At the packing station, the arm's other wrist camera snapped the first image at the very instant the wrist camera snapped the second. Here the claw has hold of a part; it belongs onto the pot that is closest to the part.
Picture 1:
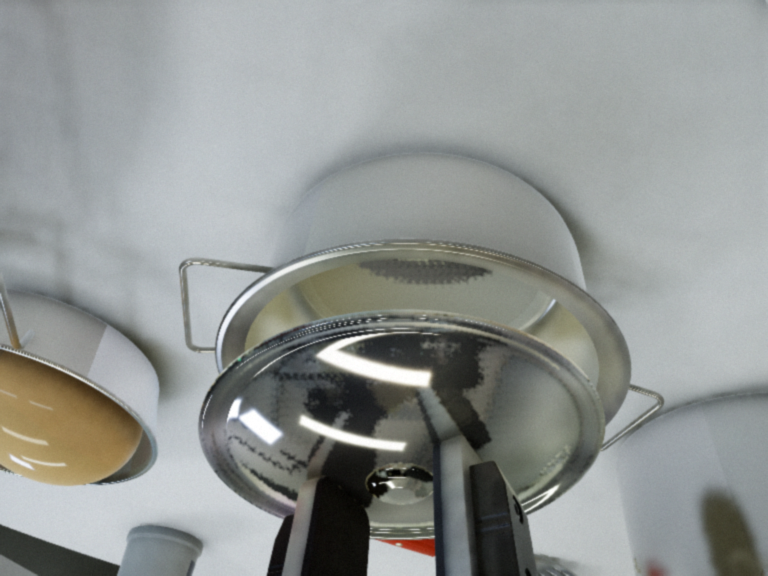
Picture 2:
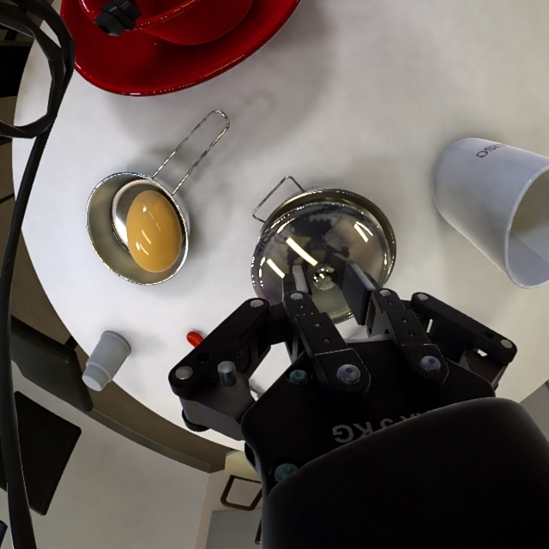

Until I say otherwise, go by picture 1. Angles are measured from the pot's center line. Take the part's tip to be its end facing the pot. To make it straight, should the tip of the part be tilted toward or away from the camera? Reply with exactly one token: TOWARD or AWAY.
TOWARD
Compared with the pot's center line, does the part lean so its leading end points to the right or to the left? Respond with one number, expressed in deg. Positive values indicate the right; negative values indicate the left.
-5
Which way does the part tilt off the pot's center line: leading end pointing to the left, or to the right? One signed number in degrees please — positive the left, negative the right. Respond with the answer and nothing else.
+5
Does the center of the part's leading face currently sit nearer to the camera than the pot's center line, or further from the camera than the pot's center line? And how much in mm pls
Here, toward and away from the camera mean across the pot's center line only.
Further, 3.4 mm
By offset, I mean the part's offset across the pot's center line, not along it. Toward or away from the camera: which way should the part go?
Toward the camera
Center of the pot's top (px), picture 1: (416,388)
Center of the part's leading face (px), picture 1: (400,447)
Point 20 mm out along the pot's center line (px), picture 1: (412,465)
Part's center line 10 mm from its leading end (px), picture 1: (401,487)
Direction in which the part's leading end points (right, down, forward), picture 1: [0.00, -0.68, 0.74]
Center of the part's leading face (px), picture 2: (322,271)
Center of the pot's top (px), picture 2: (327,258)
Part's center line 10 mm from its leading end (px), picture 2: (325,279)
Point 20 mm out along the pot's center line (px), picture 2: (330,274)
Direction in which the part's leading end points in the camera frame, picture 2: [-0.04, -0.50, 0.87]
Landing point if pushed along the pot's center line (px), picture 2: (321,260)
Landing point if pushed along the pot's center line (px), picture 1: (404,395)
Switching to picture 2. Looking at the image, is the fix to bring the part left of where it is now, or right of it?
The fix is to bring it right.
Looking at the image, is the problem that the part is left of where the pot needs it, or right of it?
It's left of it.
